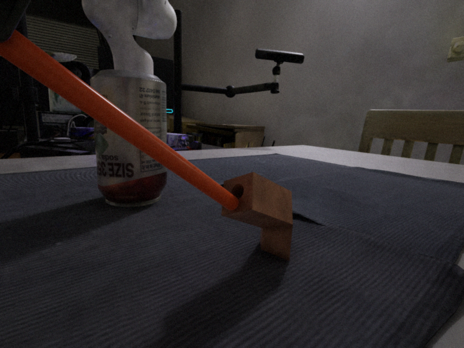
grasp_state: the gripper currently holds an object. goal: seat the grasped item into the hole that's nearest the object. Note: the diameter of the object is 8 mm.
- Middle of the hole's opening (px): [237, 191]
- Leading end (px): [232, 203]
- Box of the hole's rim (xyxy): [231, 183, 243, 199]
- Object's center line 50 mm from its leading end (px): [166, 156]
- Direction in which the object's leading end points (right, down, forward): [0.56, 0.48, 0.68]
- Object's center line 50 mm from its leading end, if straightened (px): [152, 174]
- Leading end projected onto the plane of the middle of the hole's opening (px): [234, 204]
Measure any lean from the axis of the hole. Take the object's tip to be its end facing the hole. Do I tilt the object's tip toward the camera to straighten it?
Yes.
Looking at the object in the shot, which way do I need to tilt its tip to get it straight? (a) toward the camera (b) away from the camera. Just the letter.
a
